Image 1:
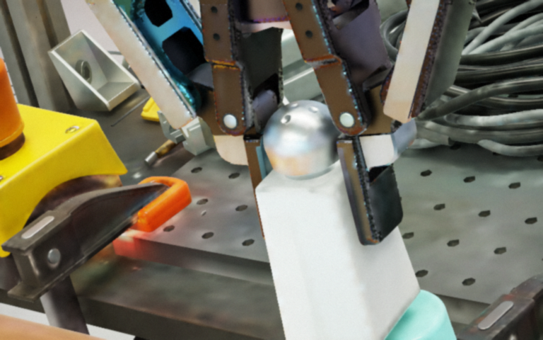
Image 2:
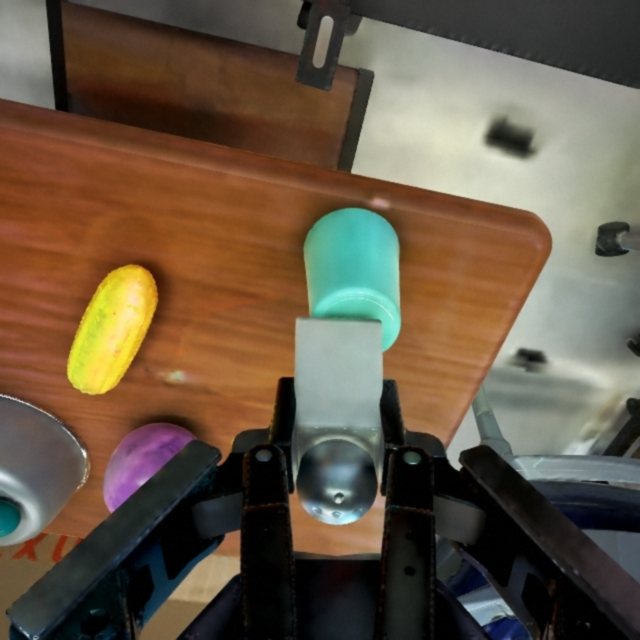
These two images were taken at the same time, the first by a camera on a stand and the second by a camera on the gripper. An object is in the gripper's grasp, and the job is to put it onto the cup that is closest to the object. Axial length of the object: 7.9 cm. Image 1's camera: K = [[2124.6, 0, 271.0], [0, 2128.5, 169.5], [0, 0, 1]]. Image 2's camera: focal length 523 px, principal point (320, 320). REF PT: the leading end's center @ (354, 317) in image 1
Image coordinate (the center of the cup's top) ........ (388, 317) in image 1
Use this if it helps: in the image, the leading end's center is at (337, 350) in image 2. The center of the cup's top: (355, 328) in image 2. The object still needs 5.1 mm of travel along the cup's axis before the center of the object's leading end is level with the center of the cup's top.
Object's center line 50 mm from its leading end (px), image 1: (317, 186)
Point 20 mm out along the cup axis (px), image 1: (374, 267)
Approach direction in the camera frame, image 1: [0.25, 0.86, 0.45]
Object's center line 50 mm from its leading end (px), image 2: (337, 440)
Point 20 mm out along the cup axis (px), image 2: (357, 358)
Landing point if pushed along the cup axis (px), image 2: (337, 343)
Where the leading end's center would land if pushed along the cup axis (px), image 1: (358, 330)

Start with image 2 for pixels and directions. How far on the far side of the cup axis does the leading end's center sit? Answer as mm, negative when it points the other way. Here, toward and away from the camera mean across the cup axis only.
7.8

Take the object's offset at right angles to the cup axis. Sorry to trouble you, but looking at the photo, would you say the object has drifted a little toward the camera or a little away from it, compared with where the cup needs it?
away

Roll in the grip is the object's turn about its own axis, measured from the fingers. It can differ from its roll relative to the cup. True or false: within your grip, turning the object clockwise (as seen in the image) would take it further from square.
True

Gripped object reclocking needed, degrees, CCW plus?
+2°

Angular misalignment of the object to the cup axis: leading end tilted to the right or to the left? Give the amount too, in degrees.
0°

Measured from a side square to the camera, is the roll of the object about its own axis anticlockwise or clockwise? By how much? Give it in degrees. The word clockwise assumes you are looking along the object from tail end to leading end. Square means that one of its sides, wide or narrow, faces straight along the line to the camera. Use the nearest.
Clockwise, 2°

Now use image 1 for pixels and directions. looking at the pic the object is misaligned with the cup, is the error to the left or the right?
to the left

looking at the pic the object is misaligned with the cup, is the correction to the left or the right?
to the right
